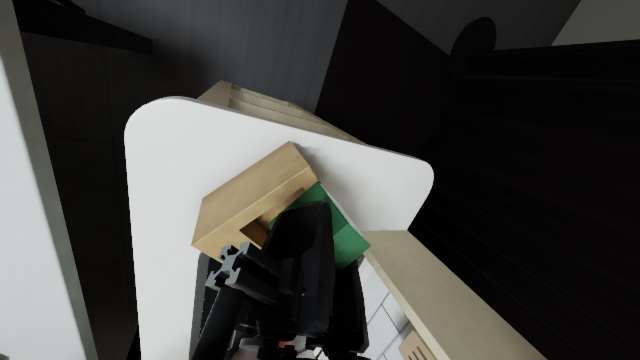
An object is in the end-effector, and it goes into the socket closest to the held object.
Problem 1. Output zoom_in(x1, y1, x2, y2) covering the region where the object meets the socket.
zoom_in(160, 60, 390, 290)
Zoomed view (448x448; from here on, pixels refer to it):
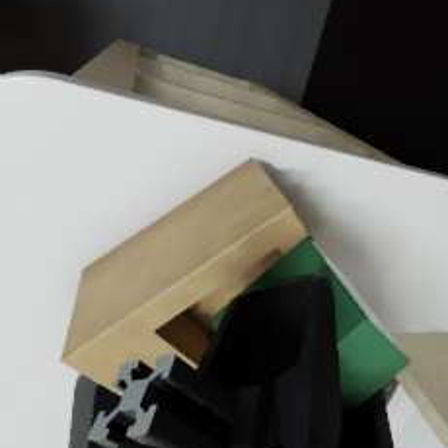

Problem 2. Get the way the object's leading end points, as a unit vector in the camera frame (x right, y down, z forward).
[-0.37, -0.48, 0.80]

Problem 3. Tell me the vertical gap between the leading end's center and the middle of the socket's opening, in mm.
1.2 mm

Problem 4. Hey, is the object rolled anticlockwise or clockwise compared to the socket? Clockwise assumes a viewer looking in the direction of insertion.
Anticlockwise

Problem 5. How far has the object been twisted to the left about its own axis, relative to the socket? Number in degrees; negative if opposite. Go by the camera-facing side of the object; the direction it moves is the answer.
+8

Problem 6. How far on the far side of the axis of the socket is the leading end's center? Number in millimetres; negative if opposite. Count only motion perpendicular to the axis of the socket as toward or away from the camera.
-2.5

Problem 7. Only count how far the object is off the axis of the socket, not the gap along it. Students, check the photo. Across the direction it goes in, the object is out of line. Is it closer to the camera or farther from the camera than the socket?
Closer

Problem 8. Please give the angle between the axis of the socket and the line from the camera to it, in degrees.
43°

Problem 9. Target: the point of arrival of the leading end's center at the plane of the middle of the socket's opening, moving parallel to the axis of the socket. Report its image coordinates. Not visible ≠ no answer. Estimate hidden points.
(281, 294)

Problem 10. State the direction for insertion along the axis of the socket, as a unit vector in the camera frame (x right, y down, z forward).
[-0.37, -0.47, 0.80]

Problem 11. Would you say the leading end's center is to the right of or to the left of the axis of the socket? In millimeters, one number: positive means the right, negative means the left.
+13.7

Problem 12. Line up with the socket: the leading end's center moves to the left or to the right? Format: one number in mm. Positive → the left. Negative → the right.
+13.7

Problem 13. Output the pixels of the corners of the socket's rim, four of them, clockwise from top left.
(152, 331), (277, 246), (321, 306), (215, 379)

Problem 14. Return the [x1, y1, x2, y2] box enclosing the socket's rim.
[152, 246, 321, 379]

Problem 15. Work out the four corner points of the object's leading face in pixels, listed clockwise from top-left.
(210, 316), (306, 234), (347, 279), (262, 350)

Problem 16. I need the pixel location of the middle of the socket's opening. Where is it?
(244, 317)

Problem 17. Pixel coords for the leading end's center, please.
(283, 296)

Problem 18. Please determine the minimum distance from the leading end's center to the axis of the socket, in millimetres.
13.9 mm
